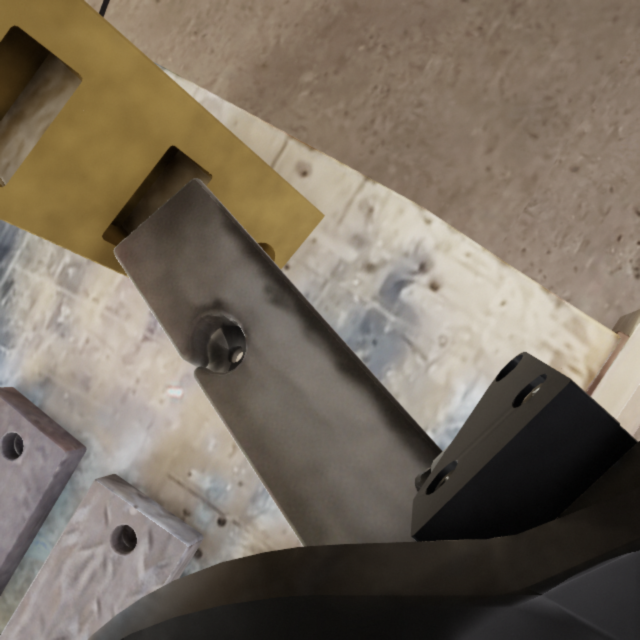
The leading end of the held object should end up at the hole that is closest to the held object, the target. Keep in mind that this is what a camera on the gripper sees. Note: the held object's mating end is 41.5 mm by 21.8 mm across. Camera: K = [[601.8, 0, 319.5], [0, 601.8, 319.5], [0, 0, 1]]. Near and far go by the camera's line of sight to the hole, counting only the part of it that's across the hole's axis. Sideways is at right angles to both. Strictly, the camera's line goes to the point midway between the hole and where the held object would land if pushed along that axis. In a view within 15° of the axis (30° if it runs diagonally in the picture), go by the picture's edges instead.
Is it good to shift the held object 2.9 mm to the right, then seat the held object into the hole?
Not yet. Swing the held object's rear end 3° to the right and 2° toward the viewer, pivoting on its leading end. Turn it 9° anticlockwise, as seen from its rear end. Then make that move, and guide it straight in.
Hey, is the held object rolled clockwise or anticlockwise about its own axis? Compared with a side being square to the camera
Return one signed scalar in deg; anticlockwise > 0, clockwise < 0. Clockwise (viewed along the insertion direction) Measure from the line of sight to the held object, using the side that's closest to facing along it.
+8
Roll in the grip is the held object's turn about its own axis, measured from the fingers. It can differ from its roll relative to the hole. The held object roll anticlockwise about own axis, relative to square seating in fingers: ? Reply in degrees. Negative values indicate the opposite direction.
-9
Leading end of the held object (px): (167, 227)
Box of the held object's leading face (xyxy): [109, 174, 221, 275]
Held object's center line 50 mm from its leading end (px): (234, 312)
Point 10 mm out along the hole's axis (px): (170, 219)
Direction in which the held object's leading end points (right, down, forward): [-0.57, -0.64, 0.51]
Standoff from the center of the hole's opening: 11.6 mm
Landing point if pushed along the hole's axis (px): (153, 211)
